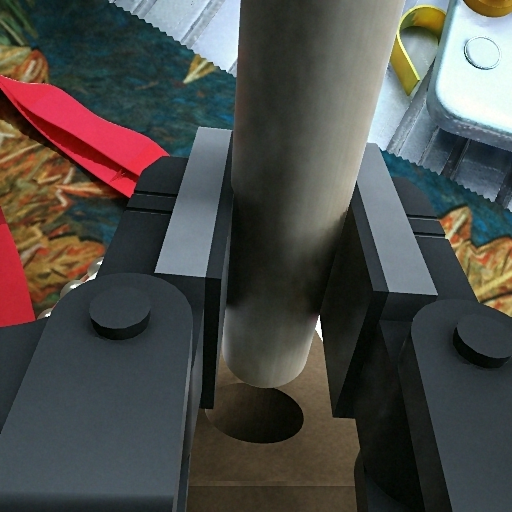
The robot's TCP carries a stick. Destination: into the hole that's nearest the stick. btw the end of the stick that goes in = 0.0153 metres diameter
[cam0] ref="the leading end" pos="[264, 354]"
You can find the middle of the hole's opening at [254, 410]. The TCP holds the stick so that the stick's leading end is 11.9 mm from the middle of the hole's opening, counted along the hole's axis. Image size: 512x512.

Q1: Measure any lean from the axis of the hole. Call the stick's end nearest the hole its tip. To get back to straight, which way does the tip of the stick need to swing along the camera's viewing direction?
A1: Toward the camera

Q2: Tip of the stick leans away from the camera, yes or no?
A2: Yes

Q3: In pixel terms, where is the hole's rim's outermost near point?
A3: [249, 442]

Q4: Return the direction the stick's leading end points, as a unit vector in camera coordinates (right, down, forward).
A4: [-0.09, 0.73, 0.68]

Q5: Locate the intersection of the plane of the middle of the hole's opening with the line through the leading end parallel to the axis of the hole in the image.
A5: [254, 411]

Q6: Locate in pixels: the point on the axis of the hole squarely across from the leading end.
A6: [263, 353]
